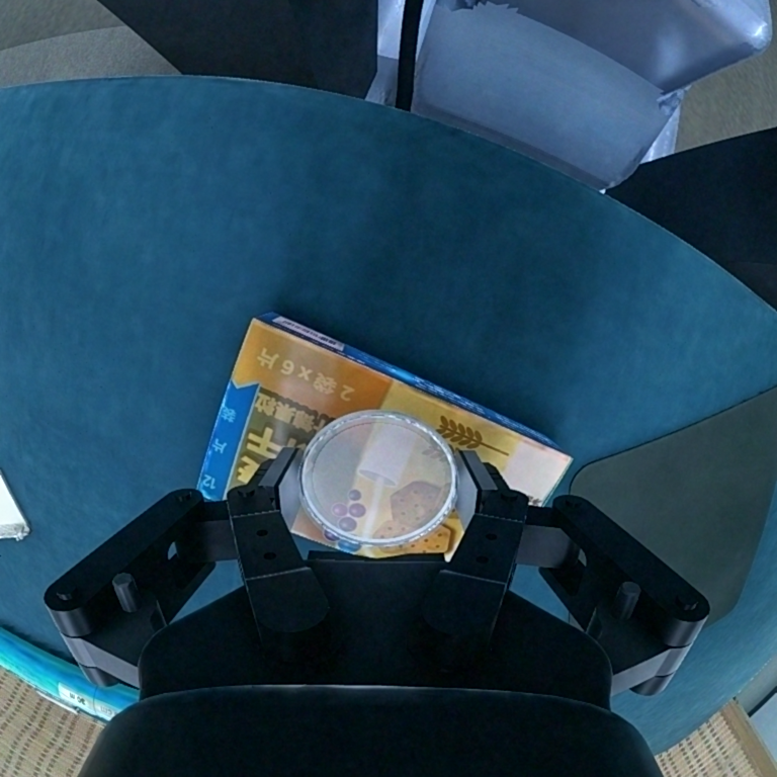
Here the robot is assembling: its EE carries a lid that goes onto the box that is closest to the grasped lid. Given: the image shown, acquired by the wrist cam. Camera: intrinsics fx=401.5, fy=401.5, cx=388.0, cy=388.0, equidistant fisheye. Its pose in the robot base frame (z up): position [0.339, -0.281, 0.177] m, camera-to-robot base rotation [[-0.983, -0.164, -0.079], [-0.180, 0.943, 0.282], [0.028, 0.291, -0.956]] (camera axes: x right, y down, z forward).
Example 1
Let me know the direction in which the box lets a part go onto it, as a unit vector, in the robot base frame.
[0.00, 0.00, -1.00]
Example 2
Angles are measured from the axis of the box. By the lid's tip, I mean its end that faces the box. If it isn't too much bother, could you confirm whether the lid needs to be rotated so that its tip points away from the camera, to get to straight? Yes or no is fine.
Yes
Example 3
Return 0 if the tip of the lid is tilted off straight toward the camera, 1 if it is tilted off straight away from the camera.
0
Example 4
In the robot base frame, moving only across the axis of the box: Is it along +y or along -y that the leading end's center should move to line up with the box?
+y
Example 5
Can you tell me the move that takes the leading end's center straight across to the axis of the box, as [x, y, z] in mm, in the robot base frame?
[-2.9, 8.4, 0.0]
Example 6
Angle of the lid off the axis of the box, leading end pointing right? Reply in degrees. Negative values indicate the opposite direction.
1
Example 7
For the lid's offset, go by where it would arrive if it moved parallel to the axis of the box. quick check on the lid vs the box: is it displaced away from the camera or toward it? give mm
toward the camera, 9 mm
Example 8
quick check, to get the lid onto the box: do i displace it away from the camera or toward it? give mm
away from the camera, 9 mm
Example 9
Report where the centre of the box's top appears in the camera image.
(381, 482)
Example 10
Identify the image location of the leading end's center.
(378, 482)
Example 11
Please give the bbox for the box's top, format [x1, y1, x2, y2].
[194, 315, 573, 592]
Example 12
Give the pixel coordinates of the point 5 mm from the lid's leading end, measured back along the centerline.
(378, 489)
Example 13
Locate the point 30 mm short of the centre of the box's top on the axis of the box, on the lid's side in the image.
(382, 523)
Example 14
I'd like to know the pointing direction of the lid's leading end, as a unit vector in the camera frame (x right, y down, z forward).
[-0.01, -0.32, 0.95]
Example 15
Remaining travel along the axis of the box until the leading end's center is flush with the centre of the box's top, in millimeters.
15 mm
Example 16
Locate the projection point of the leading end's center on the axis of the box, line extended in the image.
(382, 501)
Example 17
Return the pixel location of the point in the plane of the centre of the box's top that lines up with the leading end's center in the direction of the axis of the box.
(378, 463)
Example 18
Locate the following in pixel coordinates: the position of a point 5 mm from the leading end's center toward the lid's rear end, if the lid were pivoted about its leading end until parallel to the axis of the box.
(378, 489)
